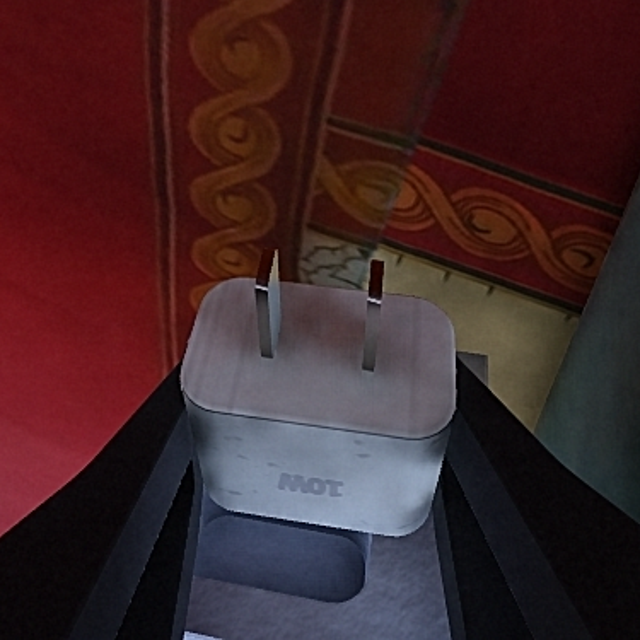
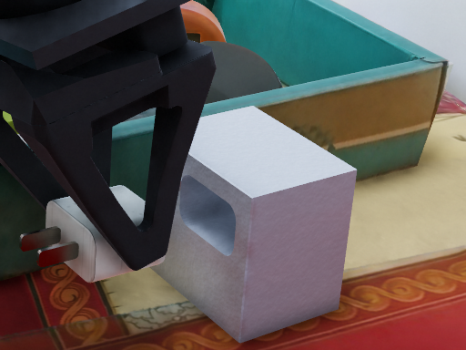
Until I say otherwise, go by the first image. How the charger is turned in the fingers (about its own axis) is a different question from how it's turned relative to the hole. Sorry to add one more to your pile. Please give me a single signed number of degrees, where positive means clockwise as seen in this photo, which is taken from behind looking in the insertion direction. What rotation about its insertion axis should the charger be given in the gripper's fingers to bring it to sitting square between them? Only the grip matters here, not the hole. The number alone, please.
-8

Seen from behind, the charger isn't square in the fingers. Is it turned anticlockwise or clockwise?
clockwise

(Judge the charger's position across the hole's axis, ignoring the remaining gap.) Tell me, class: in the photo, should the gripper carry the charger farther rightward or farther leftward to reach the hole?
It should carry it farther leftward.

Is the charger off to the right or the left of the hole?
It's off to the right.
